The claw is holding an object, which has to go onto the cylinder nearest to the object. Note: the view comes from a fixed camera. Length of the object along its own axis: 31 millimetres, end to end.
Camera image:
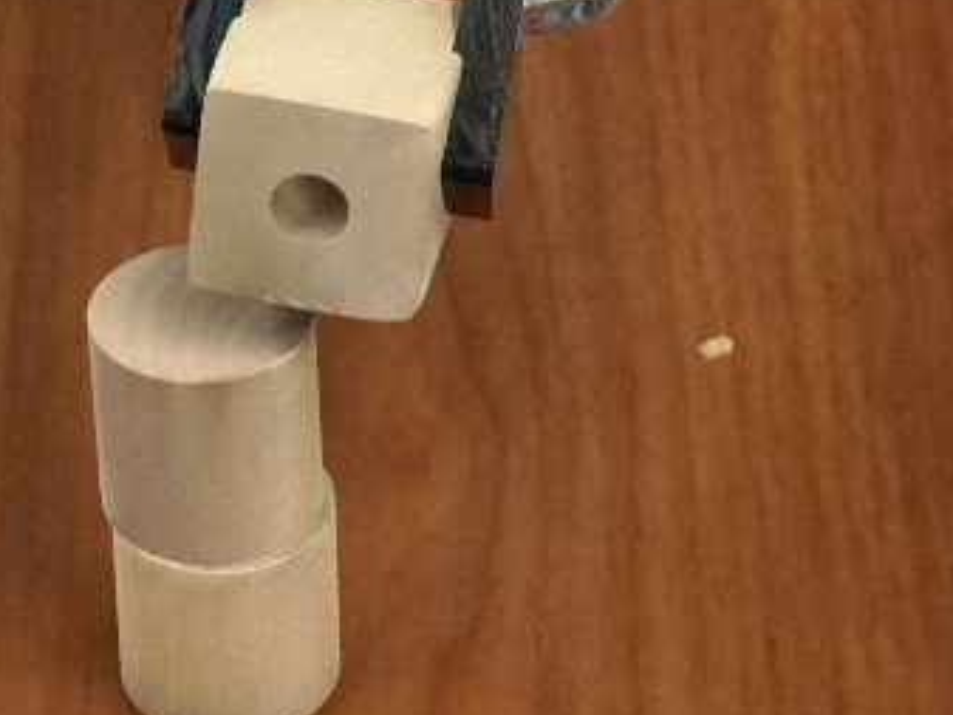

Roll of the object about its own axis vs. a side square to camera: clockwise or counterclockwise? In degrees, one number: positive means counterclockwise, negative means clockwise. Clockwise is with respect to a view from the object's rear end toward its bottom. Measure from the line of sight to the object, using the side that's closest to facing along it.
-8

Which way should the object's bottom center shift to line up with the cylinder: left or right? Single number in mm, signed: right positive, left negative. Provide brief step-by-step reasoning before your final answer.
Bottom at x=322, y=245, cylinder at x=200, y=310
Gap along the axis ≈ 7.7 mm
Pushed straight on, it lands at x=324, y=294
Its miss has a component of 124.3 px right
Scale that way ≈ 7.97 px/mm
Offset = 124.3 / 7.97 = 15.6 mm
Answer: -15.6

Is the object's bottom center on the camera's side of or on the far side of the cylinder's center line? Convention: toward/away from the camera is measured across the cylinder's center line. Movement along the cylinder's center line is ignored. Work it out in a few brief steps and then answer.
Bottom at x=322, y=245, cylinder at x=200, y=310
Gap along the axis ≈ 7.7 mm
Pushed straight on, it lands at x=324, y=294
Its miss has a component of 11.3 px away from the camera
Scale that way ≈ 4.91 px/mm
Offset = 11.3 / 4.91 = 2.3 mm
Answer: far side

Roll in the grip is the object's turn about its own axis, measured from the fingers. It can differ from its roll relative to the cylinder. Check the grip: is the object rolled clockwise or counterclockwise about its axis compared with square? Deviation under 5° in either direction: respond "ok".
ok

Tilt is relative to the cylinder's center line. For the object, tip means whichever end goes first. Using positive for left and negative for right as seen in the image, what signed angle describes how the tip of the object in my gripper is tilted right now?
6°

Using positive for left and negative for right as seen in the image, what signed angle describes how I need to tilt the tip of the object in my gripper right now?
-6°

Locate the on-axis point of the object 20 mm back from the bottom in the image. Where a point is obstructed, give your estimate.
x=335, y=114

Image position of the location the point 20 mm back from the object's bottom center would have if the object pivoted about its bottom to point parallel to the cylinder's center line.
x=318, y=116

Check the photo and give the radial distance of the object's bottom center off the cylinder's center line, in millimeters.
15.8
